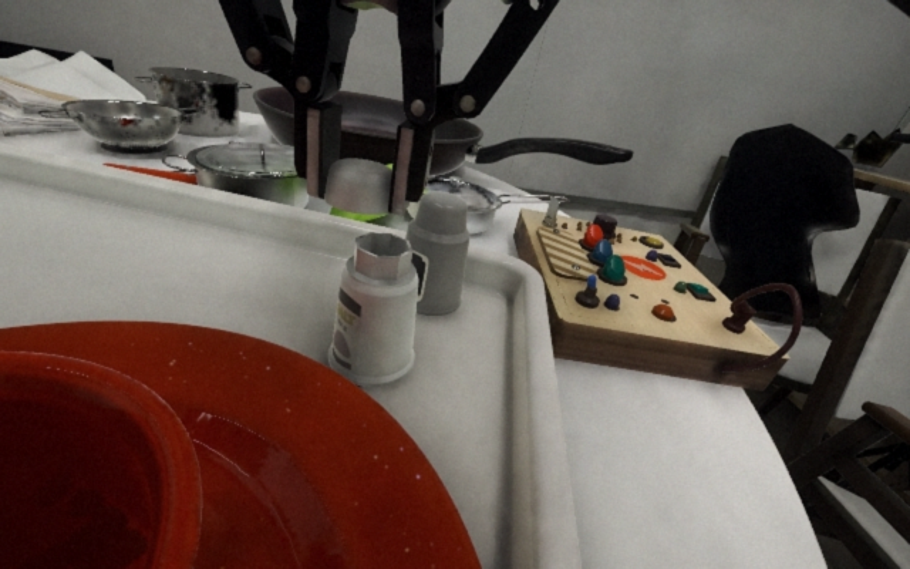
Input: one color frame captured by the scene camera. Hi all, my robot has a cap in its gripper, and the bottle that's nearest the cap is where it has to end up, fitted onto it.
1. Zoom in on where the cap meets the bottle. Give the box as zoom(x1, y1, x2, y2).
zoom(280, 130, 440, 290)
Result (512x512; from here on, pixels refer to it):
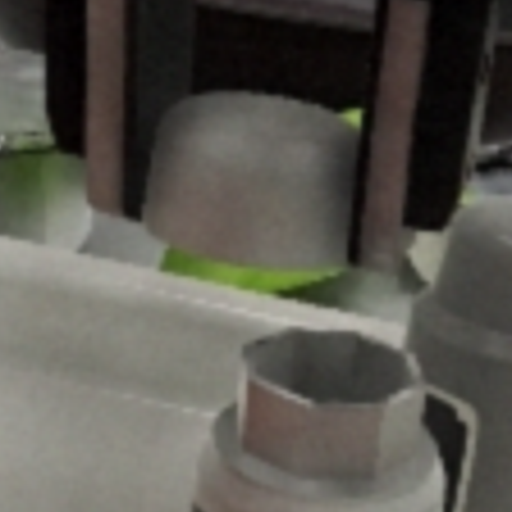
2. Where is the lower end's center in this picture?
(261, 229)
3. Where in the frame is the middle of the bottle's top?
(334, 366)
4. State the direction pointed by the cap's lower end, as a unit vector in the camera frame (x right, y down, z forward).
[-0.19, 0.86, 0.48]
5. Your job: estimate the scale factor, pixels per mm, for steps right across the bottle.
7.2
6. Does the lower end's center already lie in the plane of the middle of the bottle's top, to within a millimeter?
No
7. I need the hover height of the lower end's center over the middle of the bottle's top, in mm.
14 mm
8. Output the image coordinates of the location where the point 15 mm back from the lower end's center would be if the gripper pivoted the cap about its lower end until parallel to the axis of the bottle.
(268, 124)
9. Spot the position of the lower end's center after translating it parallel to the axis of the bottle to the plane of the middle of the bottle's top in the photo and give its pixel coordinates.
(254, 320)
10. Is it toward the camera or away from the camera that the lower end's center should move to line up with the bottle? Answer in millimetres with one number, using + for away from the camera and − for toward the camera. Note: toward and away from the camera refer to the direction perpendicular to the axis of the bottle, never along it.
-13
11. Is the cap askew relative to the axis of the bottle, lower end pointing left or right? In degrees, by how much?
0°
